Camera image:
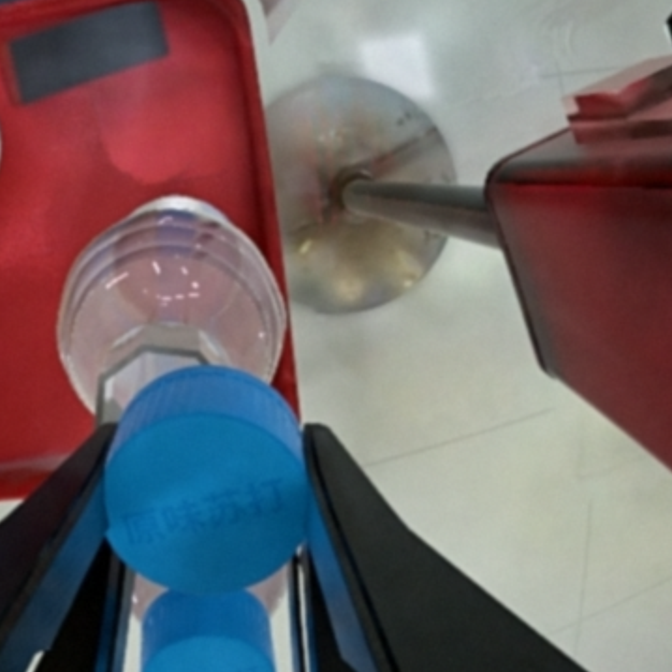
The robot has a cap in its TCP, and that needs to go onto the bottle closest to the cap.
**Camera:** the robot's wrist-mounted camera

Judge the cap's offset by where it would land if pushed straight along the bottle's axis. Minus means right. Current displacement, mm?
-8 mm

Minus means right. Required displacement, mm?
8 mm

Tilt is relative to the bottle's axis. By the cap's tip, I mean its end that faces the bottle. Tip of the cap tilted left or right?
Right

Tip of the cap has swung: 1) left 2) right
2

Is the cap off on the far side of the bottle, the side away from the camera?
Yes

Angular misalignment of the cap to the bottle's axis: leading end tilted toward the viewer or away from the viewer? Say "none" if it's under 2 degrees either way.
none

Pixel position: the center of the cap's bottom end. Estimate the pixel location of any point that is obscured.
[208, 454]

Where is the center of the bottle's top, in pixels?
[163, 412]

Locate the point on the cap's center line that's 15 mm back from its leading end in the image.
[205, 498]

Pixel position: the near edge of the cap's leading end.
[209, 364]

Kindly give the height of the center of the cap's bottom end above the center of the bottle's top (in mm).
8 mm

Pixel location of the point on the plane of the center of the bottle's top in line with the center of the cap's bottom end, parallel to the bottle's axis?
[206, 434]
